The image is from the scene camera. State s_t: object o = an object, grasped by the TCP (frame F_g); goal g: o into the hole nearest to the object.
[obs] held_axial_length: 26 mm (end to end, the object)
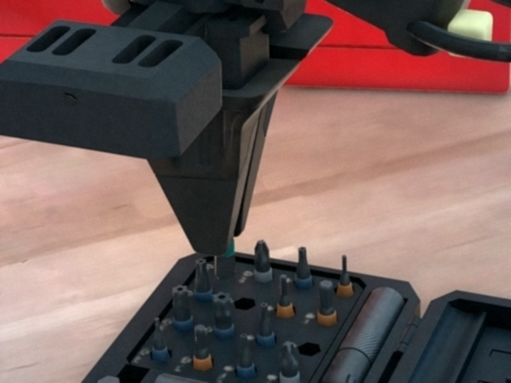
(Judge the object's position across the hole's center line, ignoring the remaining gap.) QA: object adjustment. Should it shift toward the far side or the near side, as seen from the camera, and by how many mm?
Far side, 1.9 mm
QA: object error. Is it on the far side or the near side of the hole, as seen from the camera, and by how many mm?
Near side, 1.9 mm
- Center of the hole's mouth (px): (244, 303)
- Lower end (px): (224, 275)
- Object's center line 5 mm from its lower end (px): (224, 262)
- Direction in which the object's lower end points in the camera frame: [-0.02, 0.86, 0.51]
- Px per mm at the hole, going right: 2.9
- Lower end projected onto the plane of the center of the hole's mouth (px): (227, 308)
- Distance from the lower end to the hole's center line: 0.0065 m
